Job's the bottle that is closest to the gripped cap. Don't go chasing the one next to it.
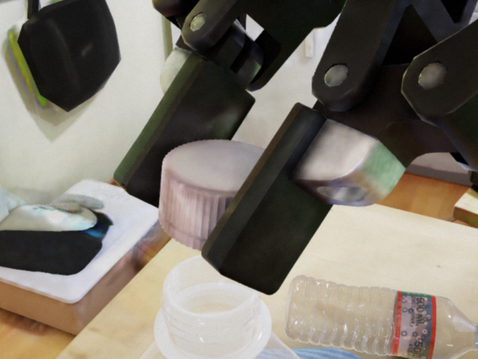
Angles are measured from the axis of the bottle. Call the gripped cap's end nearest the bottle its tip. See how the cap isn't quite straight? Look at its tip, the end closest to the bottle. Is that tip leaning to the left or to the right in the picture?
Left
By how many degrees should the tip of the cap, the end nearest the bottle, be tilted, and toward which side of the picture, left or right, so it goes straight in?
7.4° to the right
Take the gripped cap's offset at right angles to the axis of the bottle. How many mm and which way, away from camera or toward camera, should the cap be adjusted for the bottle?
1.1 mm away from the camera.
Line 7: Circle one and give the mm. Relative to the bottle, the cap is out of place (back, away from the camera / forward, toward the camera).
Forward, toward the camera, 1.1 mm
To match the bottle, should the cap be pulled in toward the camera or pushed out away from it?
Pushed out
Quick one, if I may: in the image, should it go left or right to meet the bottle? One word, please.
left
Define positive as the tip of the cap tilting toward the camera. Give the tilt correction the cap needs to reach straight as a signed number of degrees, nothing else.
-3.7
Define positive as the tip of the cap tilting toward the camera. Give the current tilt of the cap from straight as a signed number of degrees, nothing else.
3.7
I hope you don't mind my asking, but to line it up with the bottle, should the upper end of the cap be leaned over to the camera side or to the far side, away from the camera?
Camera side
